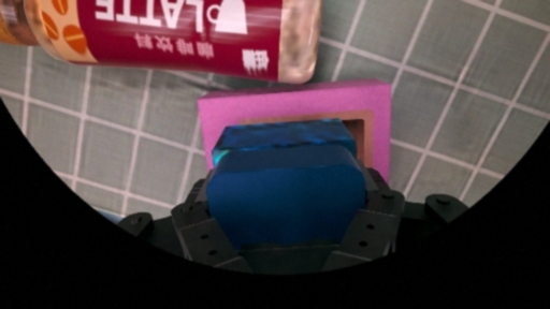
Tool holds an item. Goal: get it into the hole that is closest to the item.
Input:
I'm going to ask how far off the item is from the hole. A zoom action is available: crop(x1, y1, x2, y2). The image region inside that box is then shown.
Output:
crop(120, 19, 410, 309)
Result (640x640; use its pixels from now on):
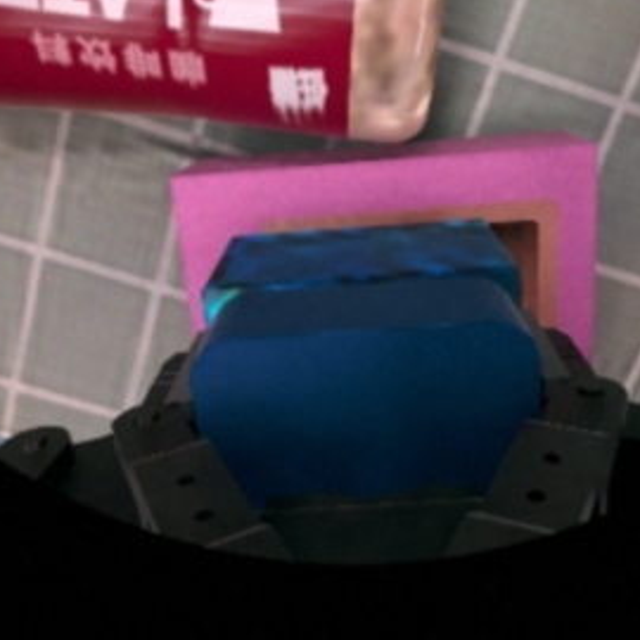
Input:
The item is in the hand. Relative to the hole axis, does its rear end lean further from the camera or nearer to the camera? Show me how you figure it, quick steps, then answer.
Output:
Leading end at (365, 344)
50 mm back along its center line: (370, 449)
If it were straight, that would be at (365, 438)
The difference has a component of 11.2 px further from the camera
At about 4.57 px/mm, that's 11.2 / 4.57 = 2.5 mm
Its rear end leans asin(2.5 / 50) = 3° that way, so its leading end points nearer to the camera
Final answer: further
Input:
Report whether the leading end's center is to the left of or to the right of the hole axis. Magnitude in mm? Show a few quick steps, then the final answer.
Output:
Leading end at (365, 344), hole at (414, 348)
Gap along the axis ≈ 6.9 mm
Pushed straight in, it lands at (365, 334)
Its miss has a component of 48.3 px to the left
Scale that way ≈ 3.72 px/mm
Offset = 48.3 / 3.72 = 13.0 mm
Final answer: 13.0 mm left
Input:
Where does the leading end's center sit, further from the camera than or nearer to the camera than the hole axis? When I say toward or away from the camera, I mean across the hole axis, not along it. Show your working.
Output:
Leading end at (365, 344), hole at (414, 348)
Gap along the axis ≈ 6.9 mm
Pushed straight in, it lands at (365, 334)
Its miss has a component of 18.3 px nearer to the camera
Scale that way ≈ 3.47 px/mm
Offset = 18.3 / 3.47 = 5.3 mm
Final answer: nearer
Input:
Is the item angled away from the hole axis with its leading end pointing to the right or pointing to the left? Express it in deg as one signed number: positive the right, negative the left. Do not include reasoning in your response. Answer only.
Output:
-1
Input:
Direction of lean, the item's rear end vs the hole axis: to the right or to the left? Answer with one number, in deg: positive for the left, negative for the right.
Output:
-1
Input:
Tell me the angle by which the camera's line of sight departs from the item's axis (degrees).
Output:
24
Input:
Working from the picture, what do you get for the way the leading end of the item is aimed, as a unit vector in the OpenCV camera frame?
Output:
[0.01, -0.35, 0.94]
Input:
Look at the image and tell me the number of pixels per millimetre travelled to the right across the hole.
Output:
3.7
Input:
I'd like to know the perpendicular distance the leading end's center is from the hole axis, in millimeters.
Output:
14.0
